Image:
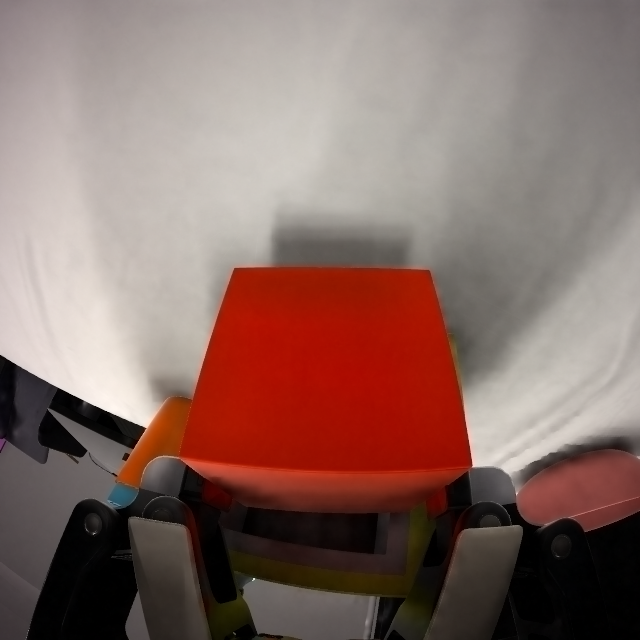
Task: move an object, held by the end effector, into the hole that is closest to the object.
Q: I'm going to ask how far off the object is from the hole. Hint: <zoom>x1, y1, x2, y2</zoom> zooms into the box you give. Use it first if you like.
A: <zoom>170, 240, 520, 590</zoom>
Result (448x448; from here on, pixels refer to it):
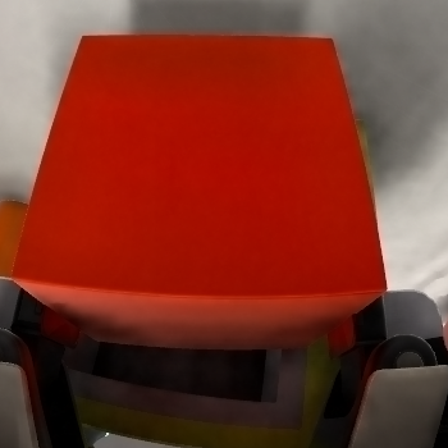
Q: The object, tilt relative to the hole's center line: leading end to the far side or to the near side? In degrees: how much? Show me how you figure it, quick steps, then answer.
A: If it were straight, the object would be seen about 25° from end-on
It's seen about 21° from end-on
Its tail end leans 25 - 21 = 4° to the near side, so its leading end points to the far side
So: far side, 4 degrees
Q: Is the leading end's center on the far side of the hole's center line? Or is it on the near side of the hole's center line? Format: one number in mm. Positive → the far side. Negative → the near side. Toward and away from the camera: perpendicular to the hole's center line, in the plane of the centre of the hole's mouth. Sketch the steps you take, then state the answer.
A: Leading end at x=204, y=253, hole at x=183, y=293
Gap along the axis ≈ 3.3 mm
Pushed straight in, it lands at x=204, y=258
Its miss has a component of 33.8 px to the far side
Scale that way ≈ 3.3 px/mm
Offset = 33.8 / 3.3 = 10.2 mm
So: 10.2
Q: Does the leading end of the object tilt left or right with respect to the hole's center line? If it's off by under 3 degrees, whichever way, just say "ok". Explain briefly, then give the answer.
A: Leading end at x=204, y=253
50 mm back along its center line: x=203, y=151
If it were straight, that would be at x=205, y=135
The difference has a component of 3.4 px left
At about 5.71 px/mm, that's 3.4 / 5.71 = 0.6 mm
Its tail end leans asin(0.6 / 50) = 1° that way, so its leading end points right
So: ok
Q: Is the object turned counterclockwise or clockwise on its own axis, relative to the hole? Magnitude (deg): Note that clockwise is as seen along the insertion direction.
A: counterclockwise, 6 degrees
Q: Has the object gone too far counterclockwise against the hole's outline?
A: Yes
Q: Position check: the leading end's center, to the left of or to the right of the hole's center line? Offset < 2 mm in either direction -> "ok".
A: right
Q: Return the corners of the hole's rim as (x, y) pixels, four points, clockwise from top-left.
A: x=111, y=197, x=289, y=219, x=276, y=402, x=60, y=366
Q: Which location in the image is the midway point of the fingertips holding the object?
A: x=204, y=174
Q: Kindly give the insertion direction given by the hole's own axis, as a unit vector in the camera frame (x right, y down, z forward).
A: [0.02, 0.71, 0.70]
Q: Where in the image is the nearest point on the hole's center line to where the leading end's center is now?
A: x=182, y=289
